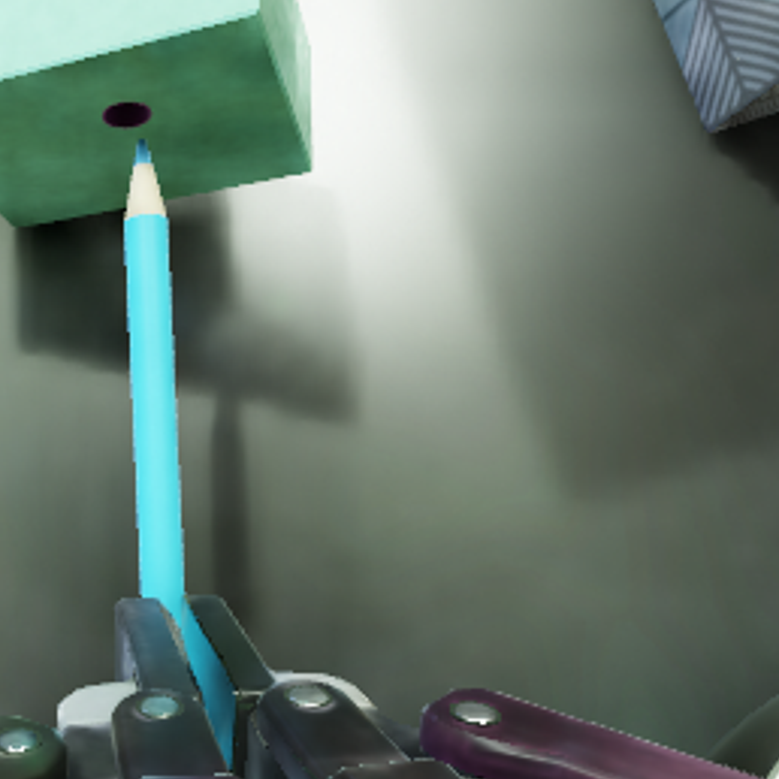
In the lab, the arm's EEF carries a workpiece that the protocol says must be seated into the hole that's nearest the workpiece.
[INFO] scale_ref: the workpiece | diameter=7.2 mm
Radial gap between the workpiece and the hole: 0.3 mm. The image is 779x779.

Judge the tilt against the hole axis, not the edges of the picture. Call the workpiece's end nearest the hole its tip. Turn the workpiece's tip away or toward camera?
away
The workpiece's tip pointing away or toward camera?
toward
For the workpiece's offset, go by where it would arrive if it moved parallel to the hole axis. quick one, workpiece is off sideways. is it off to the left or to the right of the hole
to the right
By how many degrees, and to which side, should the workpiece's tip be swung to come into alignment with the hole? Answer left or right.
2.2 degrees, right
